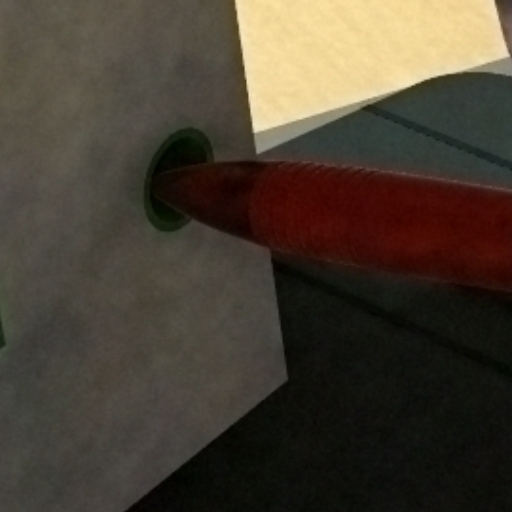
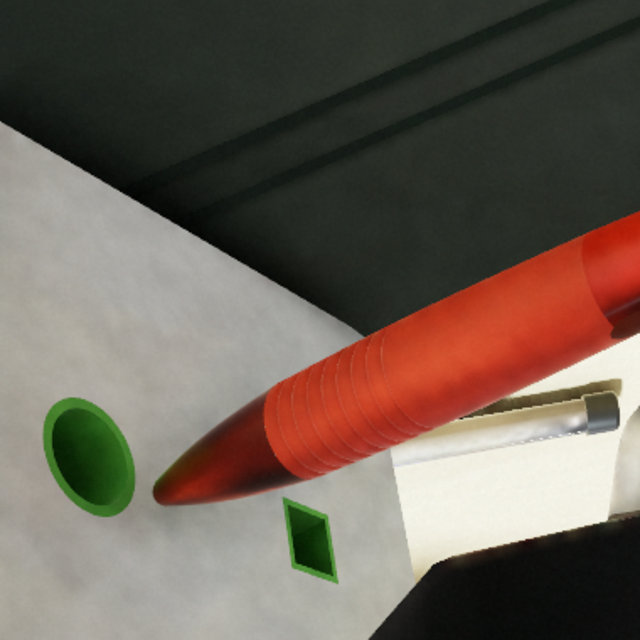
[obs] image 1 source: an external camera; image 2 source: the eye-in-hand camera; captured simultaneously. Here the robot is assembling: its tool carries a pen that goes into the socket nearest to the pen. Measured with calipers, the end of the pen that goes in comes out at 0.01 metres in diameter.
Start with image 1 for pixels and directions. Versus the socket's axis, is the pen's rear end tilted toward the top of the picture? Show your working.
Leading end at [157, 185]
30 mm back along its center line: [359, 217]
If it were straight, that would be at [352, 253]
The difference has a component of 36.4 px toward the top of the picture
At about 8.62 px/mm, that's 36.4 / 8.62 = 4.2 mm
Its rear end leans asin(4.2 / 30) = 8° that way, so its leading end points toward the bottom of the picture
So: yes
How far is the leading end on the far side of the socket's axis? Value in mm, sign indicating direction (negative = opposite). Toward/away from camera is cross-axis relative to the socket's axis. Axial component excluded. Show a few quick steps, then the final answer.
Image 1: leading end at [157, 185], socket at [178, 179]
Image 2: leading end at [160, 493], socket at [90, 456]
Let g be the gap along the axis, d the offset away from image 1's camera, and s the offset downward in image 1
s ≈ 1.5 mm
In image 1 it looks -2.2 mm out along the axis: 0.8 g + 0.6 d = -2.2
In image 2 it looks 7.0 mm across the axis (down is positive): -0.98 d - 0.22 s = 7.0
Solving: g = 2.9 mm, d = -7.5 mm
So: -7.5
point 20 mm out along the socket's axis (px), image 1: [305, 223]
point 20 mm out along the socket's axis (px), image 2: [256, 366]
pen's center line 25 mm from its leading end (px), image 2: [355, 403]
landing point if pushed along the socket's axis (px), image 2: [137, 506]
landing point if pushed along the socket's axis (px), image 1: [139, 179]
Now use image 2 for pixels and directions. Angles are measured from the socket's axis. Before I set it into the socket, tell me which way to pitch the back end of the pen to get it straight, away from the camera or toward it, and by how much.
Away from the camera by 8°
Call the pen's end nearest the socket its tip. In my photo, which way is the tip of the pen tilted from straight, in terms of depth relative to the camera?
Away from the camera
